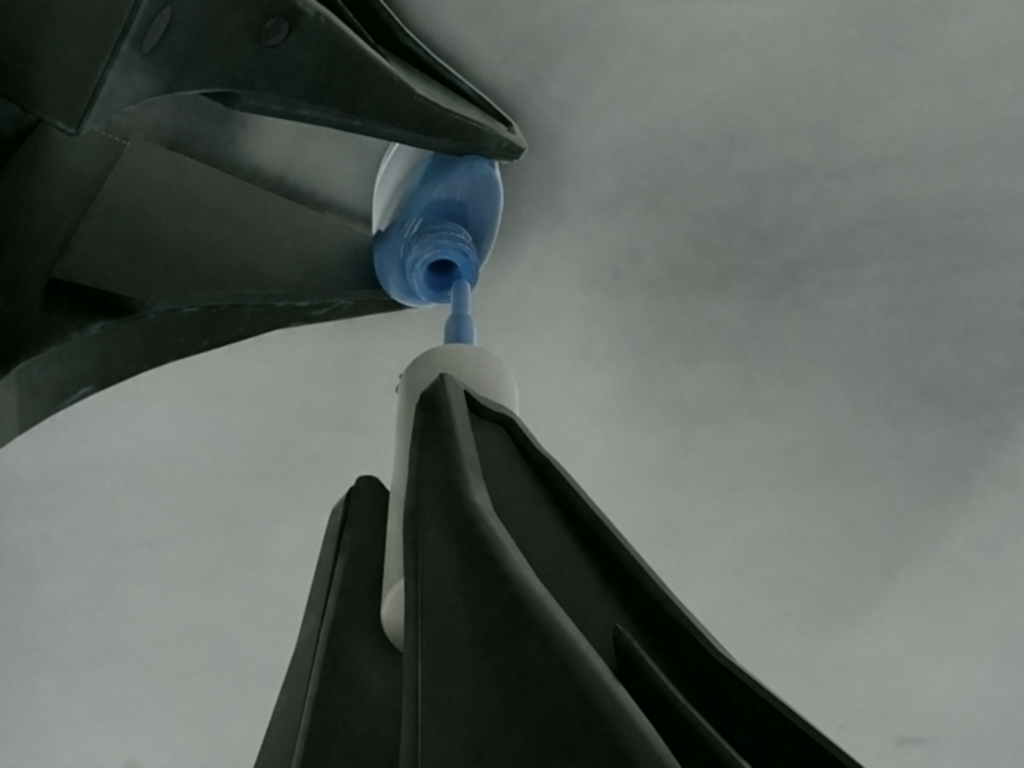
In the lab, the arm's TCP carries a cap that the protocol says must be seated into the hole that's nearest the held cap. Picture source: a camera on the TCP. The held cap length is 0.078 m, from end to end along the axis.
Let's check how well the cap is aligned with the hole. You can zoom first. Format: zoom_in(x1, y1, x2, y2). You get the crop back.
zoom_in(340, 200, 510, 370)
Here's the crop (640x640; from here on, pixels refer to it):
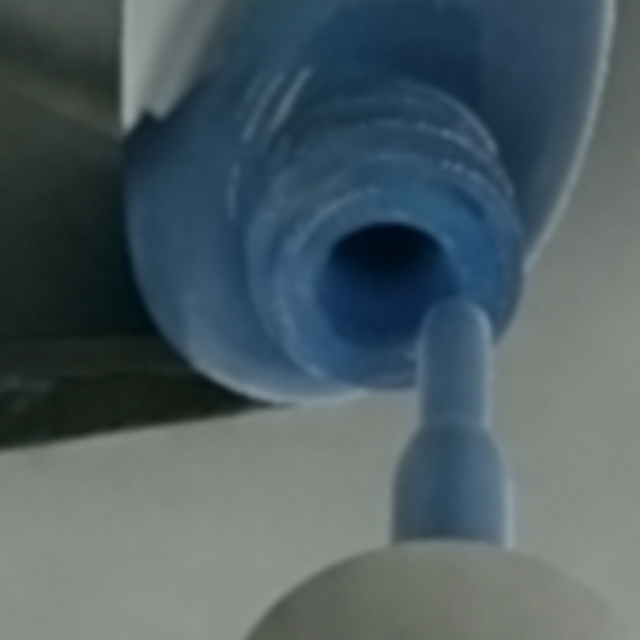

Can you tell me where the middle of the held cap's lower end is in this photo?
[456, 312]

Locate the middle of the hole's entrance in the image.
[388, 288]

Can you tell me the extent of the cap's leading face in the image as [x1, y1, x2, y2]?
[425, 283, 487, 340]

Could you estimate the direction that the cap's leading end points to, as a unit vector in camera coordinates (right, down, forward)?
[-0.03, -0.53, 0.85]

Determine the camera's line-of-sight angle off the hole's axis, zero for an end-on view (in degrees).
26°

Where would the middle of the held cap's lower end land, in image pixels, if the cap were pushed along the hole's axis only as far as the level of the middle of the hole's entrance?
[449, 255]

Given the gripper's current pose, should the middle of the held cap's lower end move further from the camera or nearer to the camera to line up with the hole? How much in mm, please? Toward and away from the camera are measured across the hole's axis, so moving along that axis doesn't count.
Further, 1.3 mm

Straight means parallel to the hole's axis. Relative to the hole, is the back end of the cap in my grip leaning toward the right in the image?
No
